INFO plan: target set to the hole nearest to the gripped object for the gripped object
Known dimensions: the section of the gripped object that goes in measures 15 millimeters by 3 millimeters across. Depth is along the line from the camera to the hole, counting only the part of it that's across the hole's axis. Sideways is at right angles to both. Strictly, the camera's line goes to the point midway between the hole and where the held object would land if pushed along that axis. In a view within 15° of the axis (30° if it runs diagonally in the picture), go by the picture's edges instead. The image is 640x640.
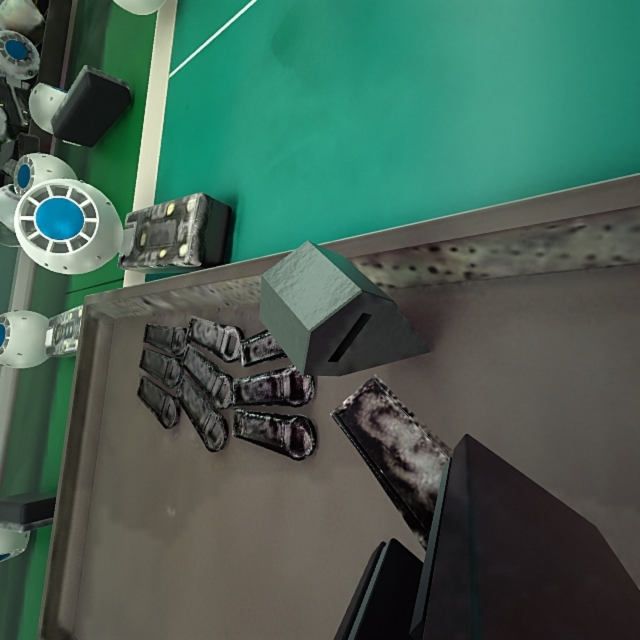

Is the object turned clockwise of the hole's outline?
Yes.
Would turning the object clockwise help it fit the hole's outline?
No.
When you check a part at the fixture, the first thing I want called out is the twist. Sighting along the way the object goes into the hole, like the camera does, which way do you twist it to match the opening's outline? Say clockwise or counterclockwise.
counterclockwise
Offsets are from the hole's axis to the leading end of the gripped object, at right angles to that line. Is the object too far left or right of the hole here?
left
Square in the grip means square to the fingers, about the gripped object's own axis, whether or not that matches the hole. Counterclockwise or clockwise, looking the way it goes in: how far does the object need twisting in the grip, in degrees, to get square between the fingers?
counterclockwise, 23 degrees
